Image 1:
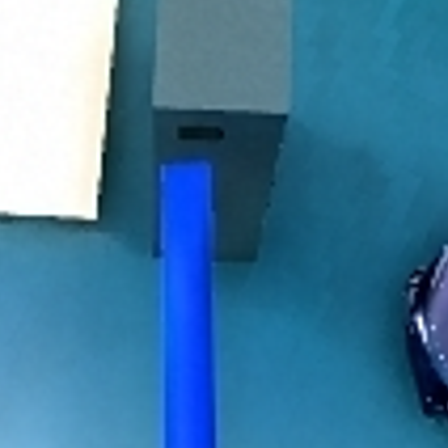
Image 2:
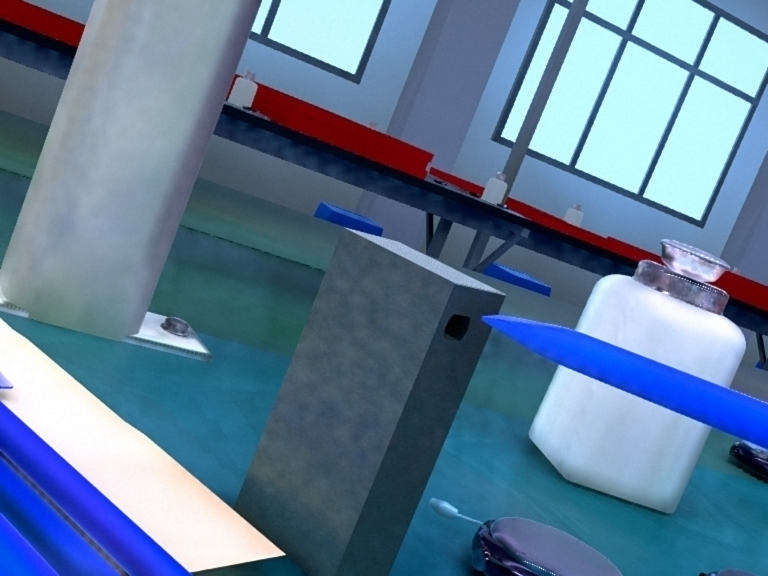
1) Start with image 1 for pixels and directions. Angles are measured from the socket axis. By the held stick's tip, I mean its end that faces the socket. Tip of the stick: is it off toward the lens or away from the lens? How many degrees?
Away from the lens, 5°
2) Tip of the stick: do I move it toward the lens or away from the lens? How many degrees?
Toward the lens, 5°
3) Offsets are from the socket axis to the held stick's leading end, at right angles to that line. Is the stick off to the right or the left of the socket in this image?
The left
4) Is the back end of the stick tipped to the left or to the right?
right
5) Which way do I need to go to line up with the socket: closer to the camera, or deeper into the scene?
Deeper into the scene.
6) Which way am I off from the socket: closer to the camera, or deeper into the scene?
Closer to the camera.
